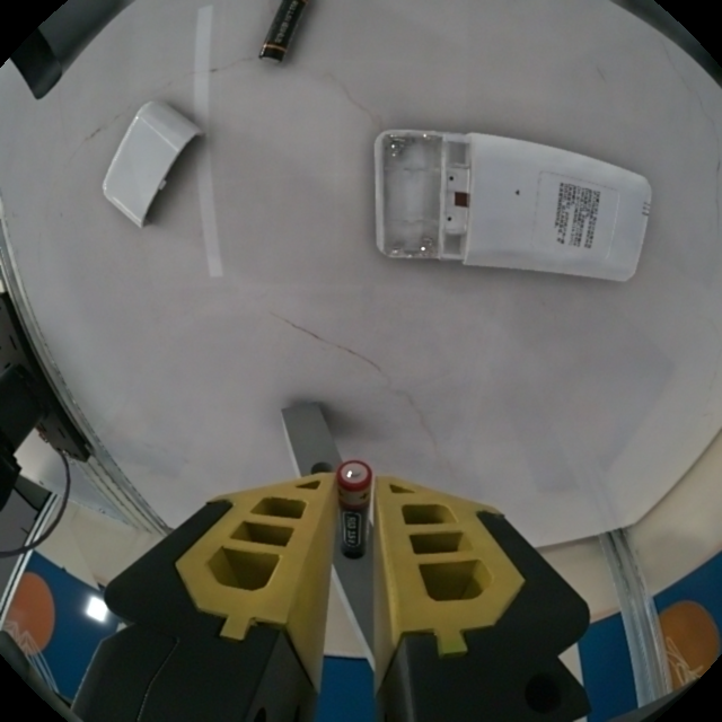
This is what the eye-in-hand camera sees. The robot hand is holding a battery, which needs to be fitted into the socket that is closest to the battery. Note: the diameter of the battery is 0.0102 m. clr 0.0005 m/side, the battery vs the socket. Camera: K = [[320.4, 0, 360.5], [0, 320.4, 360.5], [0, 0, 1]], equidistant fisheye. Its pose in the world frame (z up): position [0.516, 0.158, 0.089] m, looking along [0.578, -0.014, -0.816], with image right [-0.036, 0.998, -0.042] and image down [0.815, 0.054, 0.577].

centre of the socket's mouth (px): (353, 547)
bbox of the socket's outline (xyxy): [340, 535, 367, 559]
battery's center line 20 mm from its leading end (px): (354, 515)
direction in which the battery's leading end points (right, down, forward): [-0.02, 0.85, 0.52]
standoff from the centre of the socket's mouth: 10.8 mm
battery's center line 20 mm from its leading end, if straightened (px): (355, 518)
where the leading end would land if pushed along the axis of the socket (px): (353, 550)

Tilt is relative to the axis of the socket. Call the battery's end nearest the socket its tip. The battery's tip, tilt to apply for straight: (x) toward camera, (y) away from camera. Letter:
y

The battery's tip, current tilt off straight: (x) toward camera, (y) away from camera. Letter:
x

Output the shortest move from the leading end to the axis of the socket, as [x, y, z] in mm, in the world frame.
[0.0, -0.1, -1.5]

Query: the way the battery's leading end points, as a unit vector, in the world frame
[1.00, 0.02, 0.07]

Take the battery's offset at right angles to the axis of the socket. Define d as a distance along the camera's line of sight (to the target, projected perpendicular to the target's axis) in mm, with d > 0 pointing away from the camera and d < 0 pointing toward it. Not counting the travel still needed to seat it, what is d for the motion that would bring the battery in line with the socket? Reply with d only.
1.5

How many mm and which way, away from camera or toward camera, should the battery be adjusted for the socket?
1.5 mm away from the camera.

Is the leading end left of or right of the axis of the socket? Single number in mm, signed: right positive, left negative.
+0.1

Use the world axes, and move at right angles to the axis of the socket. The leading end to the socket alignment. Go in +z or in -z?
-z

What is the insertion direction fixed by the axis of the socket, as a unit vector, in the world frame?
[1.00, 0.00, 0.00]
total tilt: 4°
